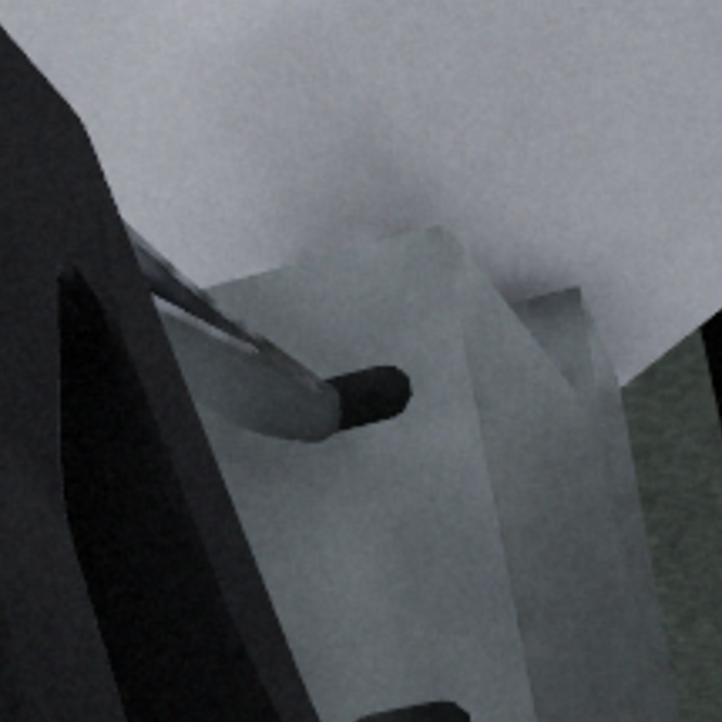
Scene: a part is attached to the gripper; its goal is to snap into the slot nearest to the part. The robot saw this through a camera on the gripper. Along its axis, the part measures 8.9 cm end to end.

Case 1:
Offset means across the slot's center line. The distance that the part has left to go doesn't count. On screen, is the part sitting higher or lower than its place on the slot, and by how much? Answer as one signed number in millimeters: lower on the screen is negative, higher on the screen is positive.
-2.1 mm

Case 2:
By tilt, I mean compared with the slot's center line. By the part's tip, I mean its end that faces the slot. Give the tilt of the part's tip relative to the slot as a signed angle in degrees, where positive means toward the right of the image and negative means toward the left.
+3°

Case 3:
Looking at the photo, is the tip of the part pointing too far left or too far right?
It's pointing too far right.

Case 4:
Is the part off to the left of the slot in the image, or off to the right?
It's off to the left.

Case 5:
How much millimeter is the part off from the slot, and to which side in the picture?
2.2 mm to the left

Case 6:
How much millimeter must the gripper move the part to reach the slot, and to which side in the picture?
2.2 mm to the right

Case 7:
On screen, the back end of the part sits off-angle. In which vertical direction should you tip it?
Up

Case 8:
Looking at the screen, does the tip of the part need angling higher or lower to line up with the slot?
Lower

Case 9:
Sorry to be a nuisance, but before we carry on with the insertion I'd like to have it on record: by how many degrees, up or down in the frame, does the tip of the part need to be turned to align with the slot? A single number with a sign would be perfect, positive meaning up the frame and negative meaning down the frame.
-2°
